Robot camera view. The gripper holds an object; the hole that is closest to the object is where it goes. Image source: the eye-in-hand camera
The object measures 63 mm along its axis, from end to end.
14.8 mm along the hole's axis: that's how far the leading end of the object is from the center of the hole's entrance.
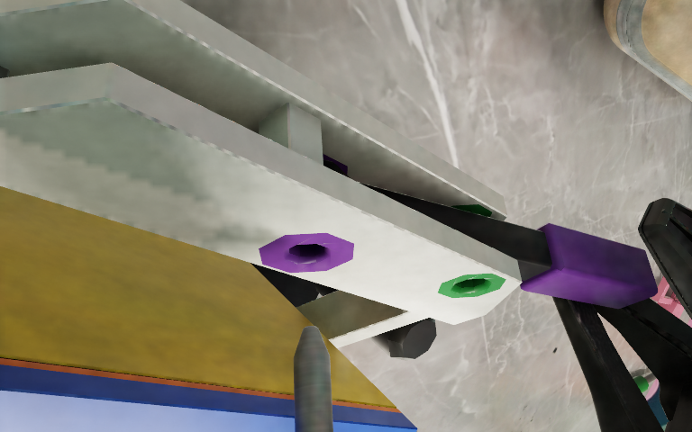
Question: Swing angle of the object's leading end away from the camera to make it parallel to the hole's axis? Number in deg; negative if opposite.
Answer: 4
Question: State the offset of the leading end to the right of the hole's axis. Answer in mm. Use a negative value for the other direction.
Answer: 0
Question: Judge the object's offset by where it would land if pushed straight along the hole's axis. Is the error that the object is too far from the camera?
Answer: No
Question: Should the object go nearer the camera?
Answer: No
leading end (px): (310, 327)
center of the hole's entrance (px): (307, 254)
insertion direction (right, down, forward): [-0.07, -0.88, 0.46]
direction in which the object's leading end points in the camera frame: [-0.06, -0.91, 0.40]
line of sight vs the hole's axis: 66 degrees
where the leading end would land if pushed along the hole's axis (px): (306, 246)
